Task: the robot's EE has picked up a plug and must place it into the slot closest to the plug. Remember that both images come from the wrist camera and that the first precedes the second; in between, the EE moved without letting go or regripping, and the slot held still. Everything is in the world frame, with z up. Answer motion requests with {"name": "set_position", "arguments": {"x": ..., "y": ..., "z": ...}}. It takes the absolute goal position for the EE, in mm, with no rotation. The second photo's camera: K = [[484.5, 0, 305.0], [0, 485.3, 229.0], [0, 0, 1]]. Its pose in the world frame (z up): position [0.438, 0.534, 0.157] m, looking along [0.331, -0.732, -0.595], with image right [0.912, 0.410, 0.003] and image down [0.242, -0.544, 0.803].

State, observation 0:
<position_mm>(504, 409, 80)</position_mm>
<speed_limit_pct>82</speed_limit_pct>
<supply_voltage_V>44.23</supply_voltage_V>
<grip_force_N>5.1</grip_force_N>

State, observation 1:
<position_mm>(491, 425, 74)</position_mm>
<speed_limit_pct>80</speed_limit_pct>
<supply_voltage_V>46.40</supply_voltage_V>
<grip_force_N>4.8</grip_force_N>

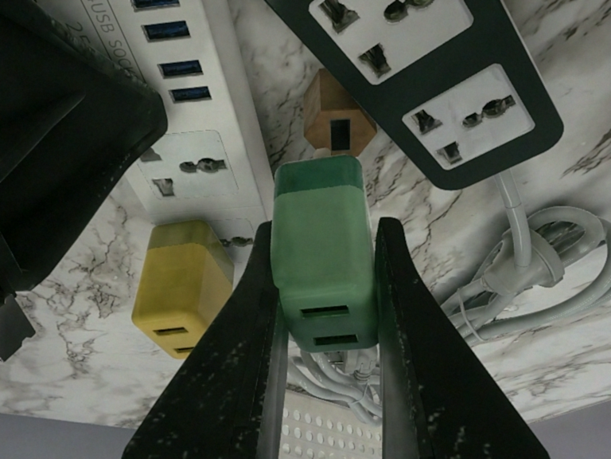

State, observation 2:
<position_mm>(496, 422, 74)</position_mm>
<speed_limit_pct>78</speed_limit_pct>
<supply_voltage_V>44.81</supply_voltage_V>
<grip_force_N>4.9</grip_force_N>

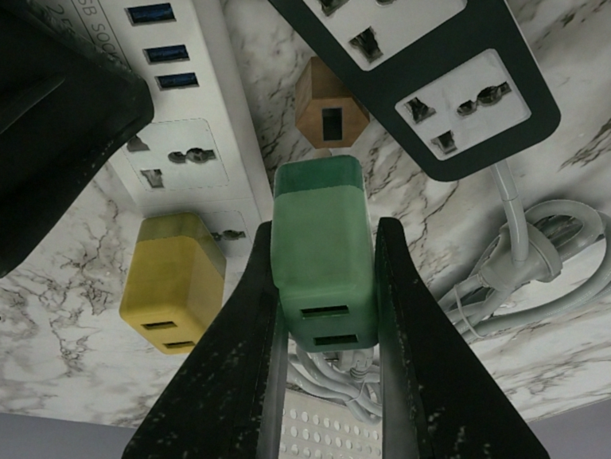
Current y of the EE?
422 mm
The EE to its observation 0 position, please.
{"name": "set_position", "arguments": {"x": 504, "y": 409, "z": 80}}
